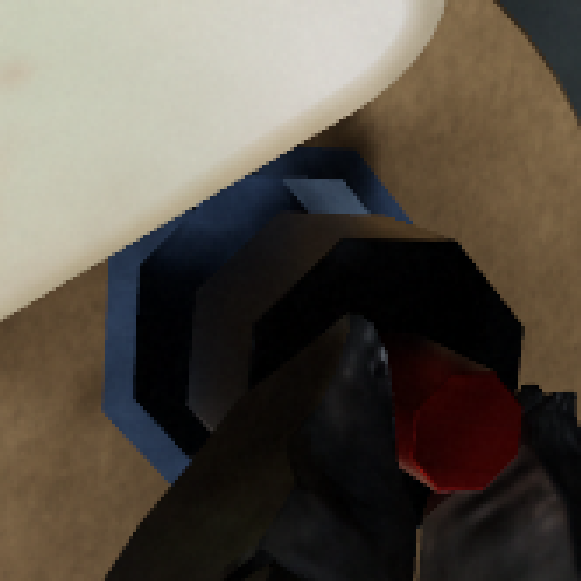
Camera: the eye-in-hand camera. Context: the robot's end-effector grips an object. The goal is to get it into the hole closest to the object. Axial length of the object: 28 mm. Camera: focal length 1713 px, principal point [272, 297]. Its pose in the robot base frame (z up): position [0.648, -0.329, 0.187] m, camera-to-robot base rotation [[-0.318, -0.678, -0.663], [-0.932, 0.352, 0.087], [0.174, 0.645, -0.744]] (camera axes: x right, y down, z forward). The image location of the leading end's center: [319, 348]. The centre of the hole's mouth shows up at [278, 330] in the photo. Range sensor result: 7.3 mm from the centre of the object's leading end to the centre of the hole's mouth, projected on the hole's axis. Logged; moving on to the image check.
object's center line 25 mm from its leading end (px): [447, 420]
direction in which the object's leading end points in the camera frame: [-0.36, -0.19, 0.92]
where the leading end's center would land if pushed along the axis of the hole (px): [281, 337]

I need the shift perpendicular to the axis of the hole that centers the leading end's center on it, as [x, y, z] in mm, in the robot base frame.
[0.6, 0.1, -0.3]

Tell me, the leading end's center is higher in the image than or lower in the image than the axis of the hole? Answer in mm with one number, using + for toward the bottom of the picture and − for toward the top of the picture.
0.5

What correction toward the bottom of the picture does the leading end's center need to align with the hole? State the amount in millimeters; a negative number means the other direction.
-0.5

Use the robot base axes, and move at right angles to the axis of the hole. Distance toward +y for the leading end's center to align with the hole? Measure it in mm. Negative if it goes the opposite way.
0.1

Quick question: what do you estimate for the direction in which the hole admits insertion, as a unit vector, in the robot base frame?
[-0.37, 0.45, -0.81]

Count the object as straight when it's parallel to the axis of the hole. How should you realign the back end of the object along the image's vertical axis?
Tilt it up

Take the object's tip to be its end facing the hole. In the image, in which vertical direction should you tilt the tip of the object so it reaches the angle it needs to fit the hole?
Down

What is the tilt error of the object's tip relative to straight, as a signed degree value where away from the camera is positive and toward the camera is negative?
+4°

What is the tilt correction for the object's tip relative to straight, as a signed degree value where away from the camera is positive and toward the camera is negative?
-4°
